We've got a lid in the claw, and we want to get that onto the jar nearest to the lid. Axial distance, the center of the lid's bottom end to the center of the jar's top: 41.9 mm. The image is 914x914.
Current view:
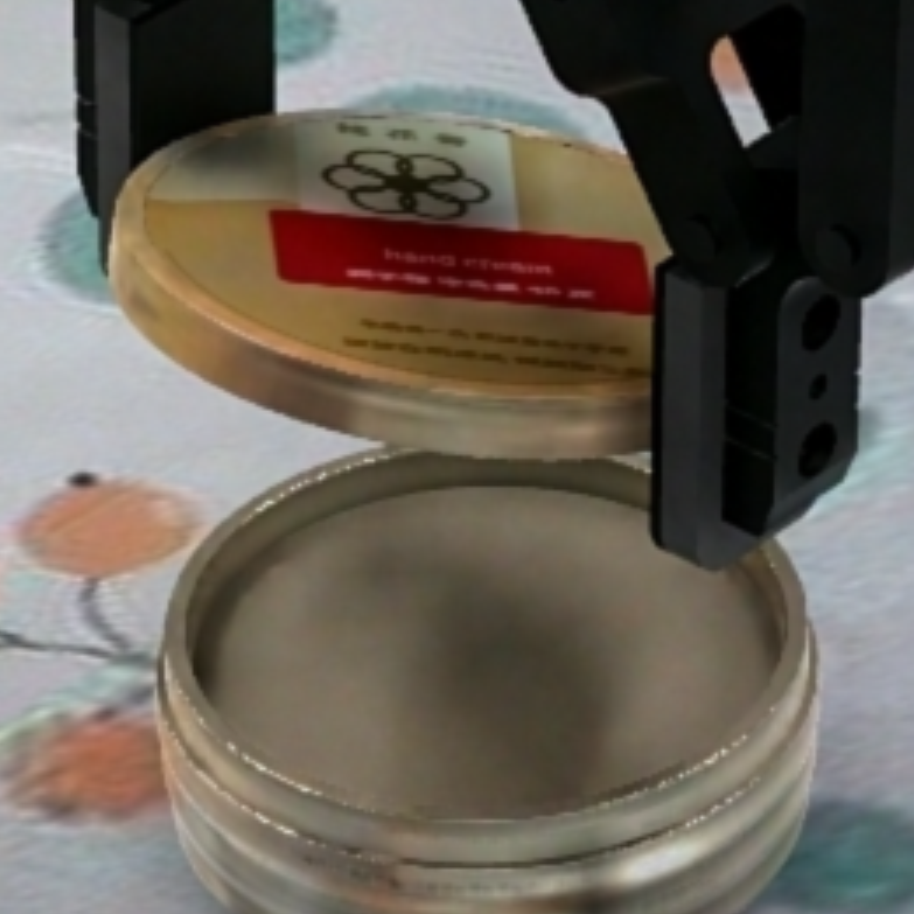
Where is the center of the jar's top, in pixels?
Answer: (485, 620)
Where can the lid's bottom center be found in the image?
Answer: (448, 308)
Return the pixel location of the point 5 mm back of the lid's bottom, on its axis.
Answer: (455, 266)
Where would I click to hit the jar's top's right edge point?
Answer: (809, 611)
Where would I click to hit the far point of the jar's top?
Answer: (479, 431)
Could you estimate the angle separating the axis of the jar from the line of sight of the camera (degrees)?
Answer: 53.0°
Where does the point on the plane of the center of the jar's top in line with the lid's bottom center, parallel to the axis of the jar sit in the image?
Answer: (458, 616)
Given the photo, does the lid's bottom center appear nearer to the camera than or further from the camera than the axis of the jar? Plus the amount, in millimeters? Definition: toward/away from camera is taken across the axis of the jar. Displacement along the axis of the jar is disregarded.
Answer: Further, 0.9 mm
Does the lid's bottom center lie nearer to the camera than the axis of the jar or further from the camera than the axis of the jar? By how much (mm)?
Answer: Further, 0.9 mm
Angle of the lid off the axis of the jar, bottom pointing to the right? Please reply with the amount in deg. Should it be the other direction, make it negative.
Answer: -9.4
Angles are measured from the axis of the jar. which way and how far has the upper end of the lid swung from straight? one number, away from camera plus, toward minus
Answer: +10.6°
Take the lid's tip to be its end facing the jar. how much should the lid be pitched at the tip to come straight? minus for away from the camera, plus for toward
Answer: -10.6°
